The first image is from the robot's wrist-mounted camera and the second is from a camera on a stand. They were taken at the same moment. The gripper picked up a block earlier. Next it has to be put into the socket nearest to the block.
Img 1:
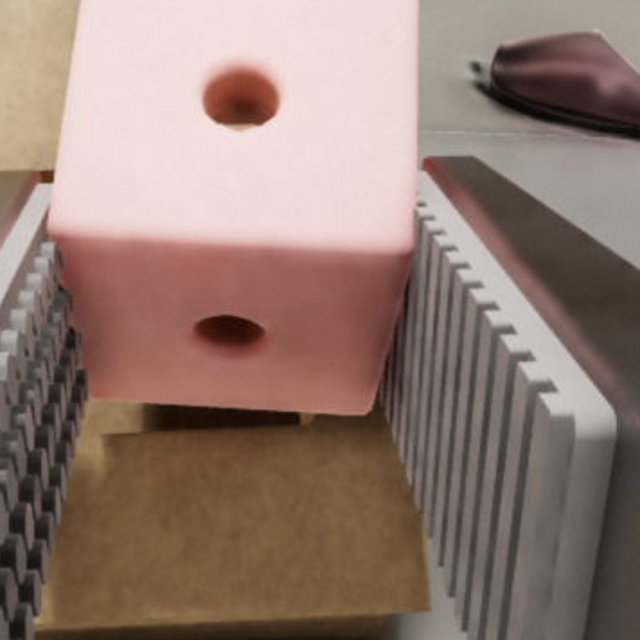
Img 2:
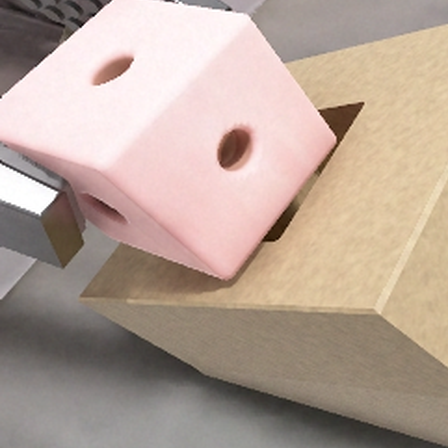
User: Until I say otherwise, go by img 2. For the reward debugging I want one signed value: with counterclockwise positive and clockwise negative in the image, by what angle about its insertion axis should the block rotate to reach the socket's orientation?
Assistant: 6.8°
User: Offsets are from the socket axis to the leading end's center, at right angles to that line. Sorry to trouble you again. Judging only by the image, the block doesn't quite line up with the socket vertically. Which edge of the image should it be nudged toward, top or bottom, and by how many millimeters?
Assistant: Top, 6.7 mm
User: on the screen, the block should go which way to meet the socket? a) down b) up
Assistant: b
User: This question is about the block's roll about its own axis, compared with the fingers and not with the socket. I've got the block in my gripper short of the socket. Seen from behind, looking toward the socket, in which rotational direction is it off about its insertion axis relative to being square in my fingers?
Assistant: Clockwise
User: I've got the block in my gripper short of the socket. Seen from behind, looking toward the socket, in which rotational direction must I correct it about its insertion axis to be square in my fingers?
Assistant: Counter-clockwise
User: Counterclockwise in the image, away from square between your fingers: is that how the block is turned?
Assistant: No
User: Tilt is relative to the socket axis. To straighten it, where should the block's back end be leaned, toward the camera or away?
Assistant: It should be leaned away from the camera.
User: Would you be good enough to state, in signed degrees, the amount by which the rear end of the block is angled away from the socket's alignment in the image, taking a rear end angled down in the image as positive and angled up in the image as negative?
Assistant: -6.4°
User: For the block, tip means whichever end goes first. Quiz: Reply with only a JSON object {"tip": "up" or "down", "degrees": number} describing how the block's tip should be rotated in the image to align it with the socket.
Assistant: {"tip": "up", "degrees": 6.4}
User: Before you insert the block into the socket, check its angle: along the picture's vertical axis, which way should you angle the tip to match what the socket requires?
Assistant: Up
